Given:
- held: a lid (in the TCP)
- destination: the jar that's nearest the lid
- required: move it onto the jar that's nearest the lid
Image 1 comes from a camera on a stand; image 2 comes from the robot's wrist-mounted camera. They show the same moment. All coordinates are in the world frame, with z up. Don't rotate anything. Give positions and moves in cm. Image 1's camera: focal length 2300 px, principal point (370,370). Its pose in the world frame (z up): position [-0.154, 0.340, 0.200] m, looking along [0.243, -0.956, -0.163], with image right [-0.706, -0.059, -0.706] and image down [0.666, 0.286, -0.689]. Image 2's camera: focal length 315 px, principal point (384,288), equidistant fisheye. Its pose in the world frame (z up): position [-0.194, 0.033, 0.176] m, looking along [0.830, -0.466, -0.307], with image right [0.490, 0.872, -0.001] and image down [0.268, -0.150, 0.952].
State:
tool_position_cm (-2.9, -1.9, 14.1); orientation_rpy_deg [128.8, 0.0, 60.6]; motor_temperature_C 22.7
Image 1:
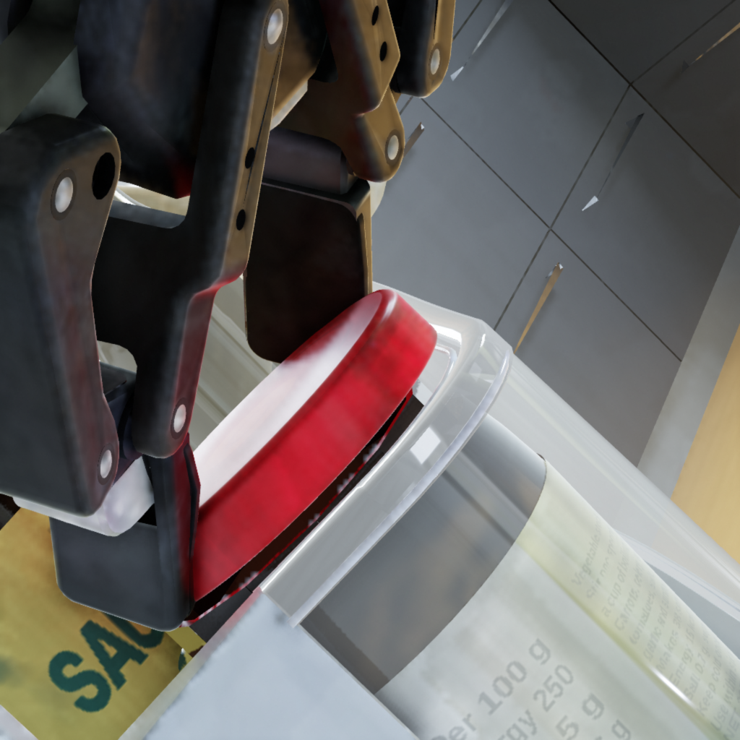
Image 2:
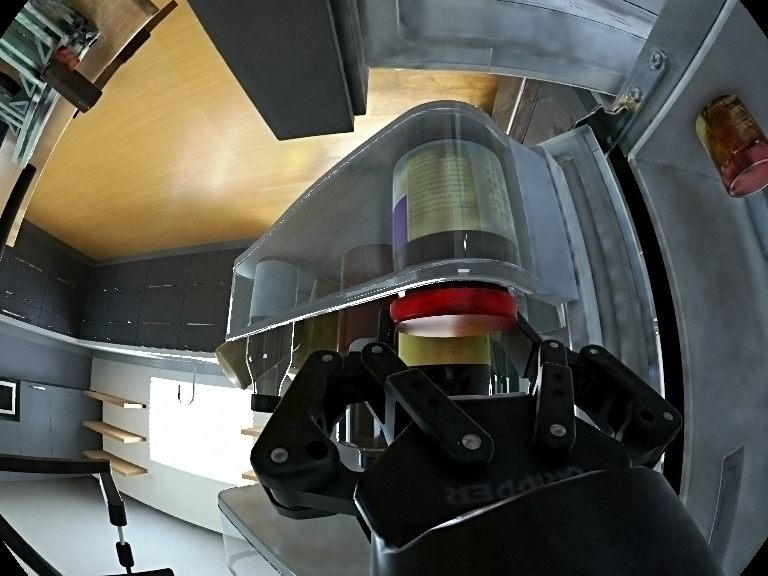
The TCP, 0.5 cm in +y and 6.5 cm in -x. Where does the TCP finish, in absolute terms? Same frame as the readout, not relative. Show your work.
Now at (-2.9, -1.9, 14.1)
Move by (-6.5, 0.5, 0.0)
x: -2.9 - 6.5 = -9.4
y: -1.9 + 0.5 = -1.4
z: 14.1 + 0.0 = 14.1
Final answer: (-9.4, -1.4, 14.1)
